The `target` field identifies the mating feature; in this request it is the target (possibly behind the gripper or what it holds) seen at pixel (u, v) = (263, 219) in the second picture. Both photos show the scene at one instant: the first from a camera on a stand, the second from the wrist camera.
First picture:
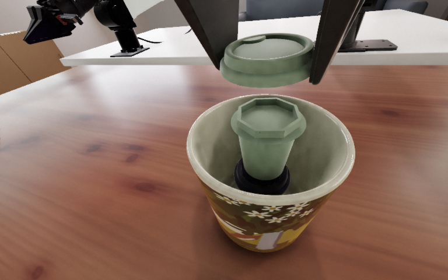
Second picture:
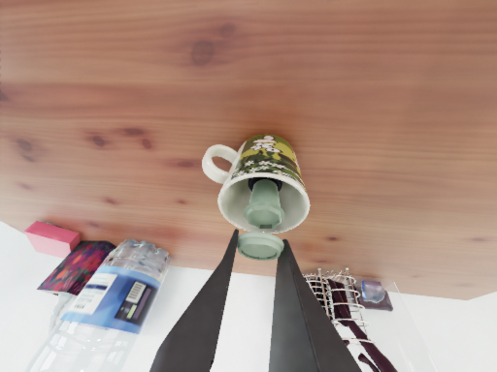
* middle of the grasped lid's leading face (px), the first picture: [265, 65]
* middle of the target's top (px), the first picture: [267, 112]
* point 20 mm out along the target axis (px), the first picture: [270, 68]
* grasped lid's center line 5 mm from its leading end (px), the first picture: [266, 51]
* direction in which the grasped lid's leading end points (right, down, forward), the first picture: [0.12, 0.70, 0.70]
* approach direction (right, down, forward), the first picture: [0.10, 0.75, 0.66]
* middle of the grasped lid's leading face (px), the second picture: [259, 243]
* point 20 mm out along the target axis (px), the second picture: [262, 241]
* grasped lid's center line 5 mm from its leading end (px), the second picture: [258, 249]
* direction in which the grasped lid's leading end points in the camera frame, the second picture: [0.11, -0.73, 0.68]
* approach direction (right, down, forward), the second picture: [0.11, -0.68, 0.73]
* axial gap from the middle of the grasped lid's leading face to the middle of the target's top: 21.5 mm
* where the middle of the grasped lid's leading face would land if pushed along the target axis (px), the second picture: [261, 219]
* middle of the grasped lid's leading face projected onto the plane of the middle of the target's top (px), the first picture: [262, 112]

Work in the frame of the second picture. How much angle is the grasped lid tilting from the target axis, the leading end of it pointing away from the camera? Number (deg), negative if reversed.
-4

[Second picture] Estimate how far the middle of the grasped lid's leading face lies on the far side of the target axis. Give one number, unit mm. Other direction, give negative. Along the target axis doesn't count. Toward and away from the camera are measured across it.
+0.7
